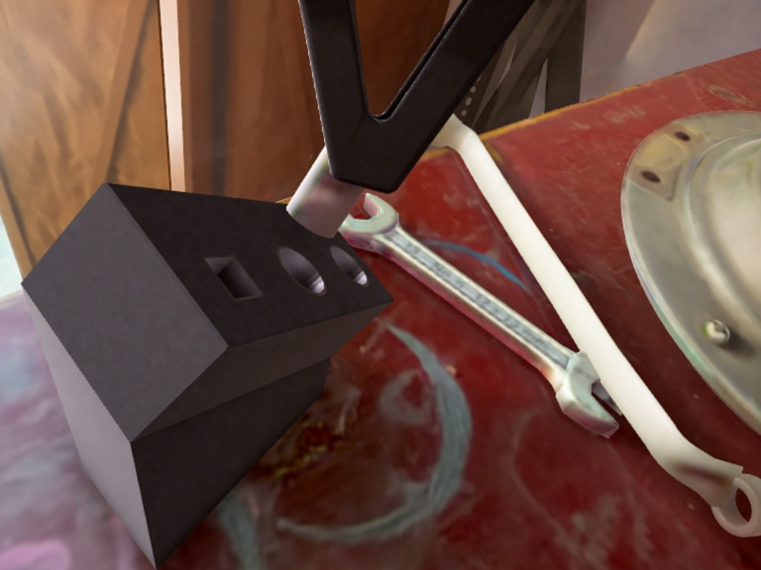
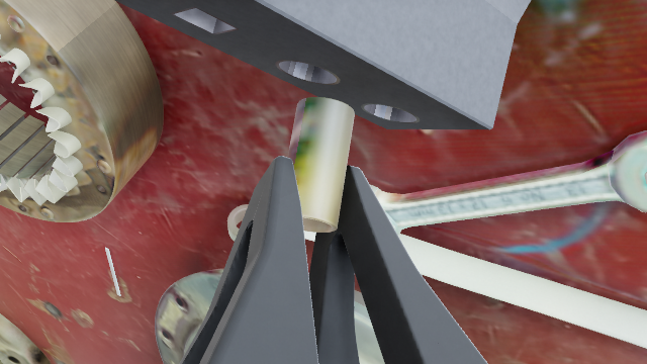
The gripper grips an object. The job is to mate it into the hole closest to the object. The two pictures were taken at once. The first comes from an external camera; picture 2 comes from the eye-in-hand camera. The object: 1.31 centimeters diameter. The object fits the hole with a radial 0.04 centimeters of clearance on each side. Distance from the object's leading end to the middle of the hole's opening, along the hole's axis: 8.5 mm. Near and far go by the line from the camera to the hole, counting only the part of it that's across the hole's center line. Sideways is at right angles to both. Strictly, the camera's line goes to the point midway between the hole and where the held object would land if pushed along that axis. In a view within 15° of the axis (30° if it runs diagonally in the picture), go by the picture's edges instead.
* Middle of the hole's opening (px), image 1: (302, 270)
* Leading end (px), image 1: (310, 221)
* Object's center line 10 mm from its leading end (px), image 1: (332, 187)
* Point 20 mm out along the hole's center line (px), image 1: (360, 213)
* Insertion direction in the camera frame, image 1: [-0.70, 0.64, 0.30]
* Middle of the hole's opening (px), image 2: (307, 72)
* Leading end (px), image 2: (326, 109)
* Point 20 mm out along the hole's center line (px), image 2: (285, 154)
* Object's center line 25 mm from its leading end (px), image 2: (308, 215)
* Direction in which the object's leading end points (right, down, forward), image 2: [0.15, -0.94, 0.29]
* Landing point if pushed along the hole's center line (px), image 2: (335, 73)
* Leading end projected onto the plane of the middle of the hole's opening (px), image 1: (286, 245)
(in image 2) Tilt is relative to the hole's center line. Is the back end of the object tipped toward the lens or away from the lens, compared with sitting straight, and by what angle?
Toward the lens, 10°
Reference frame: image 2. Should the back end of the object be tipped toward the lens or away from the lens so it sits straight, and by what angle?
Away from the lens, 10°
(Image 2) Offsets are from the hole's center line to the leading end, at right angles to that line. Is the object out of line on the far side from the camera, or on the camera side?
On the camera side, 5 mm.
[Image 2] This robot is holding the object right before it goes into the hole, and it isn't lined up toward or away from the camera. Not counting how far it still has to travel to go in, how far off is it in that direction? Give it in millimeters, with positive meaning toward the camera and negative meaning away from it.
+5 mm
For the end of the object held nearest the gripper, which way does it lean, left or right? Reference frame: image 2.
right
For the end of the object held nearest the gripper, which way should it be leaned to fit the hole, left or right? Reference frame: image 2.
left
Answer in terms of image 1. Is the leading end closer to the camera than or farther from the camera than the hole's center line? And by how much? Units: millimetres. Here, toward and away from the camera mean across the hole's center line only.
Farther, 4 mm
